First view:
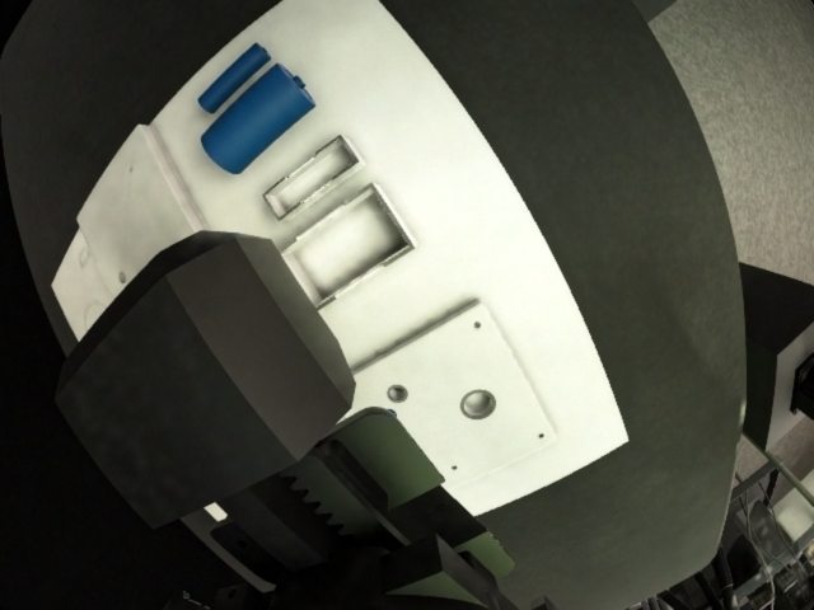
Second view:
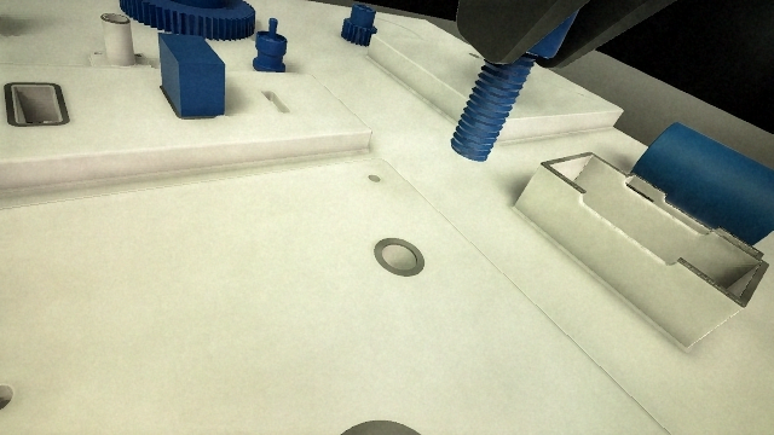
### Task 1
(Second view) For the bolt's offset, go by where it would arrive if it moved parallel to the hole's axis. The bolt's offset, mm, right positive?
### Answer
4.0 mm
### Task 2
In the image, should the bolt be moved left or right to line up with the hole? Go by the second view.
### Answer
Left
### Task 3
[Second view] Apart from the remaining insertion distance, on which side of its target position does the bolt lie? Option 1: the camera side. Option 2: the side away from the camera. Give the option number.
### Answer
2
